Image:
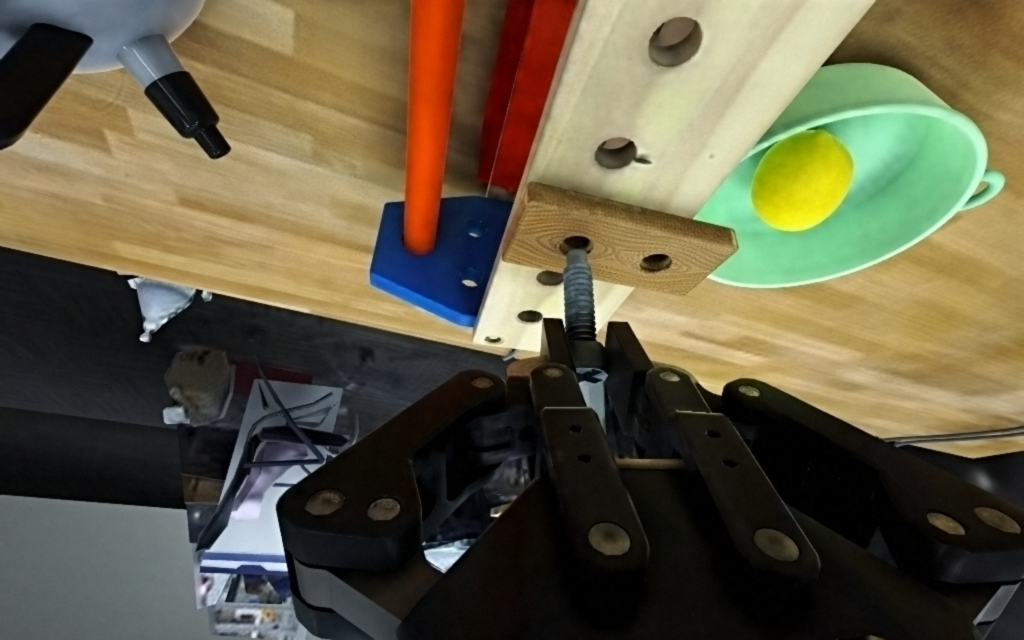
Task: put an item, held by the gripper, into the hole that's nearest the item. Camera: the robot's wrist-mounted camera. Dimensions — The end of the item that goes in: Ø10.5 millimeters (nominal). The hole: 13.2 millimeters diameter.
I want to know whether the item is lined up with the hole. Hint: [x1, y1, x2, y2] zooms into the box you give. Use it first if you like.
[490, 170, 650, 330]
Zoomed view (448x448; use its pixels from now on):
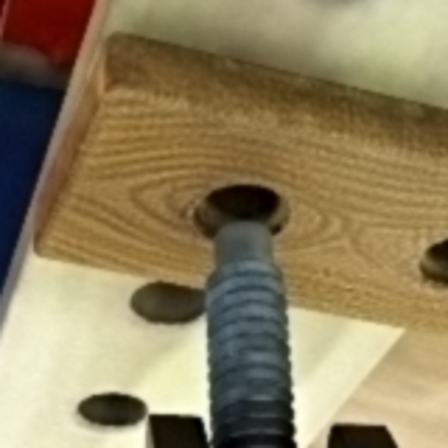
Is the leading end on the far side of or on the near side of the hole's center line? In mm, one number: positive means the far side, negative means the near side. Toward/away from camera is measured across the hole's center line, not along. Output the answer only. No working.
-2.3
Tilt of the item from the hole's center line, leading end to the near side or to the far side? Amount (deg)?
0°
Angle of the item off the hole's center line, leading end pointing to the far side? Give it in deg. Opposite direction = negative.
0
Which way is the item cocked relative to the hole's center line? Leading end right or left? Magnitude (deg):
1° left
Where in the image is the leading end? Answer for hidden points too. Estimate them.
(242, 236)
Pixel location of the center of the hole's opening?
(241, 215)
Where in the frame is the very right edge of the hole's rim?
(287, 213)
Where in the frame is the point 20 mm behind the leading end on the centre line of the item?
(248, 357)
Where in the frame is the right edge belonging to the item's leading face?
(272, 234)
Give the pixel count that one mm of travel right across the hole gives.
6.9
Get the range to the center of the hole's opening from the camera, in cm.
20.0 cm
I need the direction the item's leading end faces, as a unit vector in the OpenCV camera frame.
[0.02, -0.88, 0.48]
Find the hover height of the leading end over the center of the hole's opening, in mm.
5.5
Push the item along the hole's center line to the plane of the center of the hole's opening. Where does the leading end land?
(241, 205)
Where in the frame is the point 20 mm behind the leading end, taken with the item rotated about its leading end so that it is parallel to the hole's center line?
(246, 357)
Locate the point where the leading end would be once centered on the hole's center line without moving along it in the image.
(242, 246)
